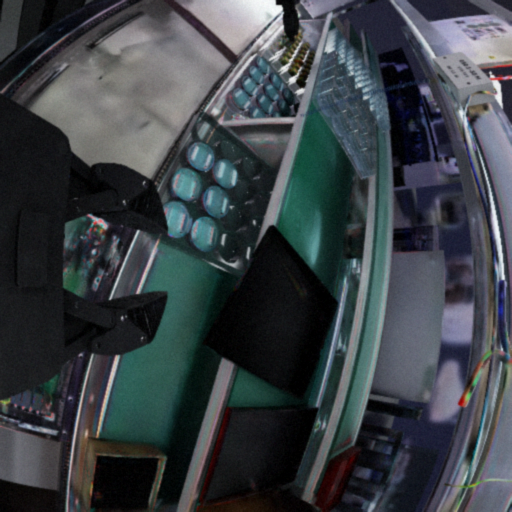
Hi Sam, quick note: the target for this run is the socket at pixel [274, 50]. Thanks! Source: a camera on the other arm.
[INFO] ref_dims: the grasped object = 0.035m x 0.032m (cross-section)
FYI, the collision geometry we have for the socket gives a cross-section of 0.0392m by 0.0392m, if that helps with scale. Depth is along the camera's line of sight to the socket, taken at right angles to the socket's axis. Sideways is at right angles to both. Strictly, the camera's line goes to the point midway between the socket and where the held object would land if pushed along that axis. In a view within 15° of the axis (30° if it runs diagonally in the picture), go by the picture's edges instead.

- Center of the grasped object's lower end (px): (284, 46)
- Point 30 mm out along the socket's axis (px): (281, 46)
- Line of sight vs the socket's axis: 66°
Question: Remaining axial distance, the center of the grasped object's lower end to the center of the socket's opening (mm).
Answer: Can't tell exactly at this size: roughly 0 to 78 mm. A closer look would help.
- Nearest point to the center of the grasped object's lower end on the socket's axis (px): (281, 46)
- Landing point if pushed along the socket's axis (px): (276, 50)
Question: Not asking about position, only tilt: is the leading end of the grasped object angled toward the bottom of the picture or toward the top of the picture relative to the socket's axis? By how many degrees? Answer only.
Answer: Down, 14°
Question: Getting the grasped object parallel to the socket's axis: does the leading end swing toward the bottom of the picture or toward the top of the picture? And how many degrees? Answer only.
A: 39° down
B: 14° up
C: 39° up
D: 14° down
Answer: B
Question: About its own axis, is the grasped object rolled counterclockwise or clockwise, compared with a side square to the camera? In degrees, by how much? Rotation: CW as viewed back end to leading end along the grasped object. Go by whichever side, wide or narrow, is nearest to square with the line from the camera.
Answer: Unclear from this view: probably between 8° clockwise and 37° counterclockwise. I'd look again from closer, or from another side.
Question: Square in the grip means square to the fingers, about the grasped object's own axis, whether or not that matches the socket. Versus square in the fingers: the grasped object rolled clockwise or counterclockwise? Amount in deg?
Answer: Unclear from this view: somewhere between 20° clockwise and 25° counterclockwise. A closer look or another angle would help.
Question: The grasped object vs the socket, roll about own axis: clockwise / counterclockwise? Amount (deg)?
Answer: Hard to tell from this view: probably between 2° counterclockwise and 47° counterclockwise. A closer look or another angle would help.
